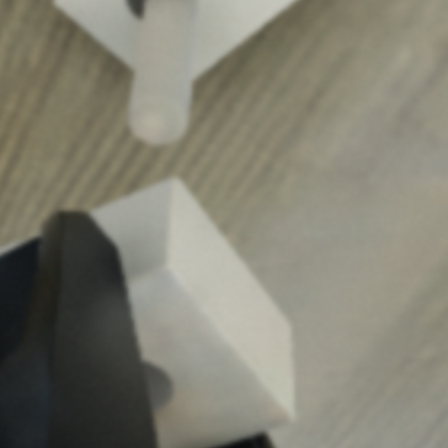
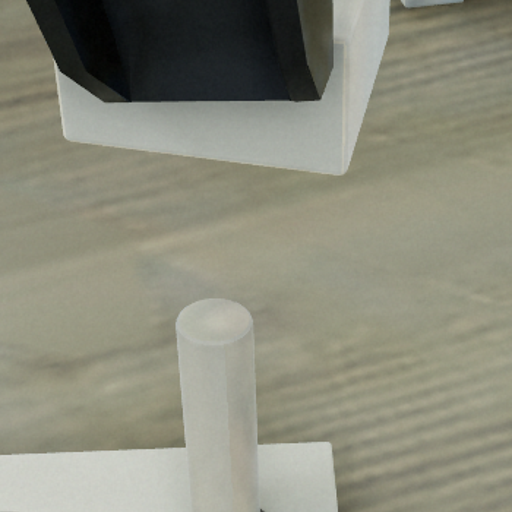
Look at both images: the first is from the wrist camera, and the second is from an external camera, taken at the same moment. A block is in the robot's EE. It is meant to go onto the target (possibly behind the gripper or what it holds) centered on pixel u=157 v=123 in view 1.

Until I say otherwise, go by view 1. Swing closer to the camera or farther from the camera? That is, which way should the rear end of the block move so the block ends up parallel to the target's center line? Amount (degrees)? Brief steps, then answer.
If it were straight, the block would be seen about 47° from end-on
It's seen about 48° from end-on
Its rear end leans 48 - 47 = 1° farther from the camera, so its leading end points closer to the camera
So: closer, 1°

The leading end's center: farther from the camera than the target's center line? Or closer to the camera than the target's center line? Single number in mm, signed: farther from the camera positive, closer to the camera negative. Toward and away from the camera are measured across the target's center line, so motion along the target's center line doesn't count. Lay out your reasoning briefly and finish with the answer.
View 1: leading end at (139,290), target at (157,123)
View 2: leading end at (235,87), target at (215,318)
Let g be the gap along the axis, d the offset away from view 1's camera, and s the offset to the right in view 1
s ≈ 0.3 mm
In view 1 it looks 21.6 mm out along the axis: 0.62 g + 0.79 d = 21.6
In view 2 it looks 3.6 mm across the axis (right is positive): 0.79 d - 0.61 s = 3.6
Solving: g = 28.7 mm, d = 4.8 mm
So: 4.8
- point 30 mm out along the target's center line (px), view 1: (140,271)
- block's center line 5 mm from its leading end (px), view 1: (136,320)
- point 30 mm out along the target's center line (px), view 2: (201,93)
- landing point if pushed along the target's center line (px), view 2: (244,301)
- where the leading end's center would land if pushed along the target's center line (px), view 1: (156,148)

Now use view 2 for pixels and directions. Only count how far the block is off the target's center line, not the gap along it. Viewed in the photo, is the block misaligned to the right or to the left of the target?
Right

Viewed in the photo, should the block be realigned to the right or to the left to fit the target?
Left
